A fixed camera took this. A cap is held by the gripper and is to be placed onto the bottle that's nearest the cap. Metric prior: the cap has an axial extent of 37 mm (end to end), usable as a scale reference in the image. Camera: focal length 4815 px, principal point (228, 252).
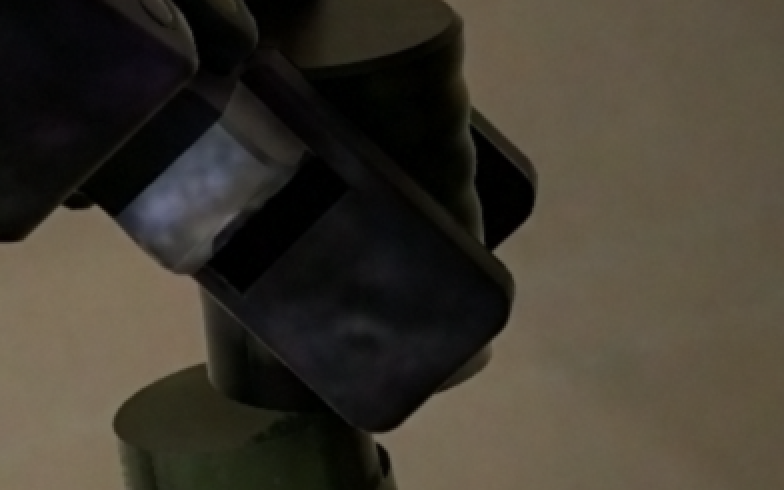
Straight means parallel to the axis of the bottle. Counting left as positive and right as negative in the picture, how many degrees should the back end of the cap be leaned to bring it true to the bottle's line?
5°

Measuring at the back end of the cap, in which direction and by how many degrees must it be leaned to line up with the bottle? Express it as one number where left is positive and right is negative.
+5°

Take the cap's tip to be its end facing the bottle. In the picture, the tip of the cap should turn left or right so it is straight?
right

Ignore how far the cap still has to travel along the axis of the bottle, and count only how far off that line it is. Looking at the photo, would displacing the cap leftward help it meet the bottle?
Yes

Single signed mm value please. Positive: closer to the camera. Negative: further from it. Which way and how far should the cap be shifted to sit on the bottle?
-7.5
